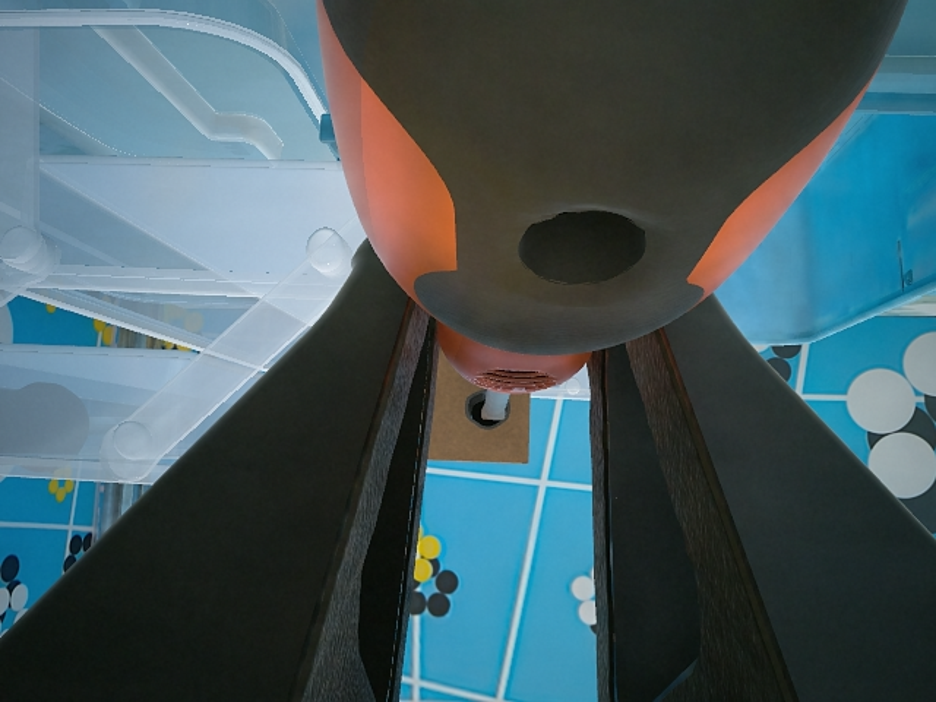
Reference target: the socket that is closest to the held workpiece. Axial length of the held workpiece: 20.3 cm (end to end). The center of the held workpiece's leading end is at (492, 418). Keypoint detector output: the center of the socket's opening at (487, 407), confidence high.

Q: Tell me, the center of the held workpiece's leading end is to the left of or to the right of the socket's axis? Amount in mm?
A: right, 1.2 mm
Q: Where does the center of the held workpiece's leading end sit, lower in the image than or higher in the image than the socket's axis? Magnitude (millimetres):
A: lower, 2.8 mm
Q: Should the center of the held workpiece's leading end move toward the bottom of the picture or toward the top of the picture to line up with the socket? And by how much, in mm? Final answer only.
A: up, 2.8 mm
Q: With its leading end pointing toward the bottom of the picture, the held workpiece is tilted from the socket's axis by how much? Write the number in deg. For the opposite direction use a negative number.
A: 5
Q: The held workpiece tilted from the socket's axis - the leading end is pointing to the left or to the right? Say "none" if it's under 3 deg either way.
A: none
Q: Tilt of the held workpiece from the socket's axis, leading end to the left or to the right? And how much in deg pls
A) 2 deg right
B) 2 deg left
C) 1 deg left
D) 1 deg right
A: B
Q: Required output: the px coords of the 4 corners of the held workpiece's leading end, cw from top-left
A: (482, 415), (501, 416), (501, 420), (482, 419)
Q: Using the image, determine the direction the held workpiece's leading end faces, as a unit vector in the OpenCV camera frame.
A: [0.00, 0.21, 0.98]
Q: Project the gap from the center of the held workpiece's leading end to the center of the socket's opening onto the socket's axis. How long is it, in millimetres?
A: Unclear from nearly end-on: probably 0 to 12 mm. A side view would settle it.
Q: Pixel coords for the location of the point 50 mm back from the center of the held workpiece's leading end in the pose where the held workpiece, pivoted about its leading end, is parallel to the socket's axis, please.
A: (491, 408)
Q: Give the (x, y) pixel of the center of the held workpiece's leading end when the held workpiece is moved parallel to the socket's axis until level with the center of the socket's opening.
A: (492, 418)
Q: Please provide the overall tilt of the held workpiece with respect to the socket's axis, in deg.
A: 6 deg
